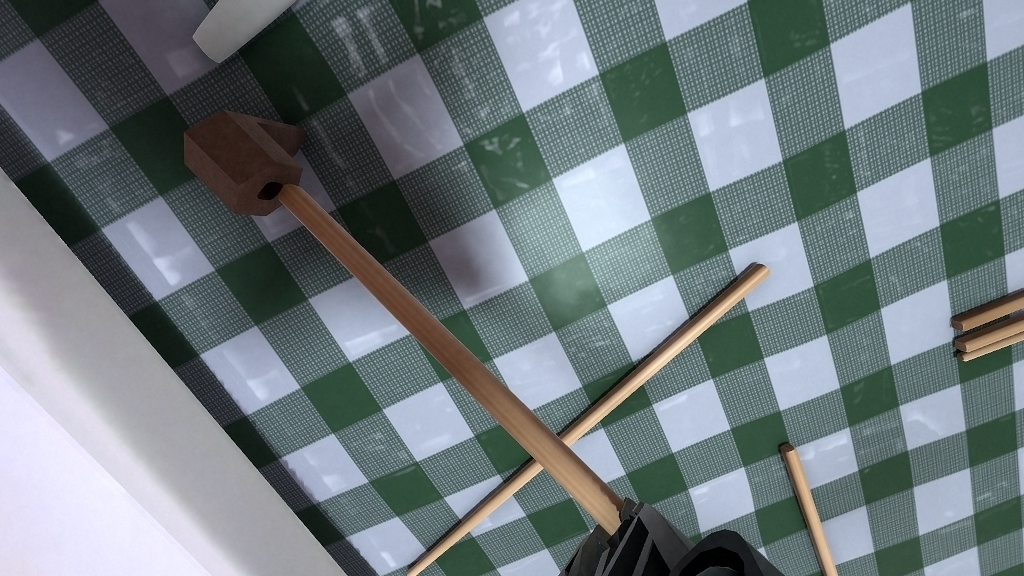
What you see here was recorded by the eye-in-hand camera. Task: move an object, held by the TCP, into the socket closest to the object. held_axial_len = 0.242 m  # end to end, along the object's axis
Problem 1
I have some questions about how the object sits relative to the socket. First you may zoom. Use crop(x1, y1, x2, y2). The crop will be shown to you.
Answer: crop(230, 130, 370, 270)
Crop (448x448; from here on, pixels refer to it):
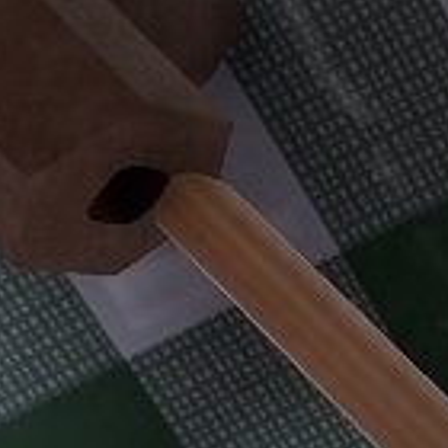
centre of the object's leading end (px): x=187, y=198
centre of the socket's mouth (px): x=129, y=195
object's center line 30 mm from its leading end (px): x=389, y=399
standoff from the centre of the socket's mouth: 4 mm
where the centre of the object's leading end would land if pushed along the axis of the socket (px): x=158, y=170
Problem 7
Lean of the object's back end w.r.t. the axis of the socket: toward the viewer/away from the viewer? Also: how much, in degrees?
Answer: toward, 16 deg
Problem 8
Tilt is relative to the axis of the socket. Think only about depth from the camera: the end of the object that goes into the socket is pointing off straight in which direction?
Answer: Away from the camera
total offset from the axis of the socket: 3 mm
